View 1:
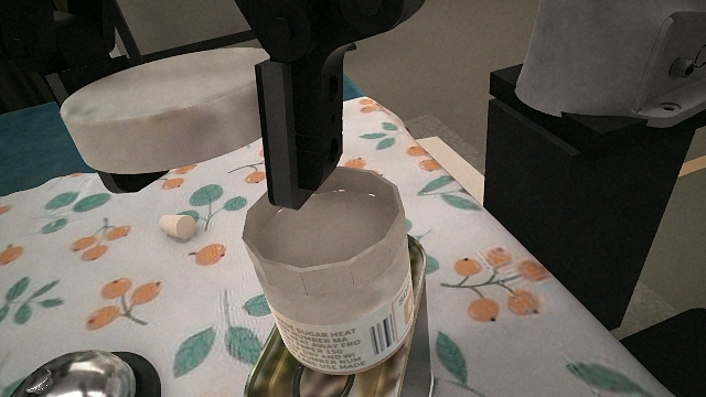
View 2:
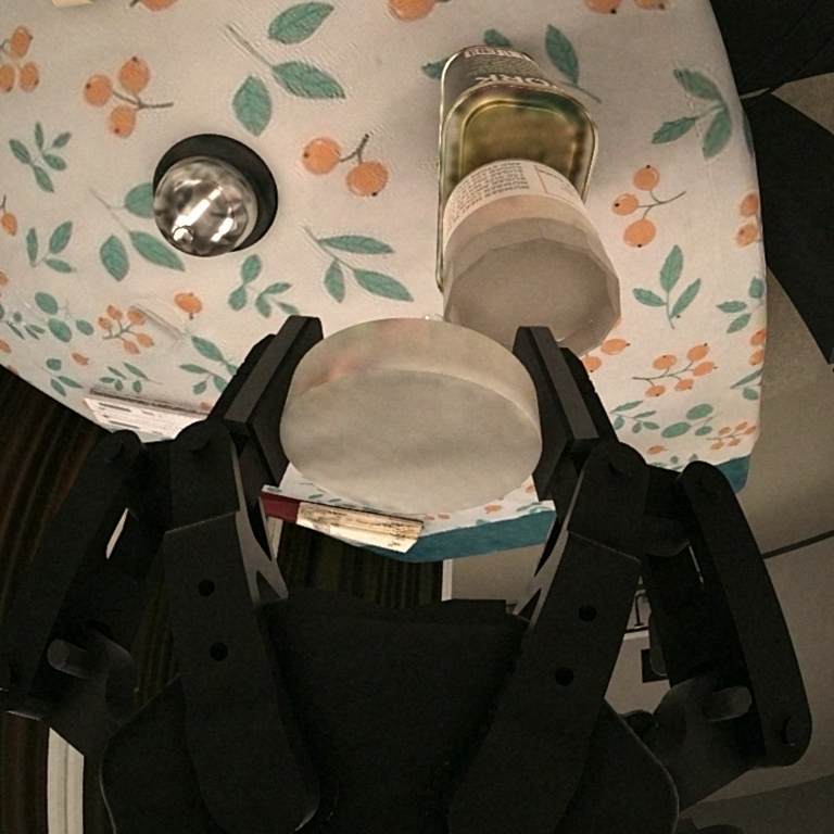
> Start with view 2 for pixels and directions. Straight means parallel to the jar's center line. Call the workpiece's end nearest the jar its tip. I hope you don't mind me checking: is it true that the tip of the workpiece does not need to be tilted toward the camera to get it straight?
No

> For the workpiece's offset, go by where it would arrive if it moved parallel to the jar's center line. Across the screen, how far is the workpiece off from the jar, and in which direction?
31 mm to the left
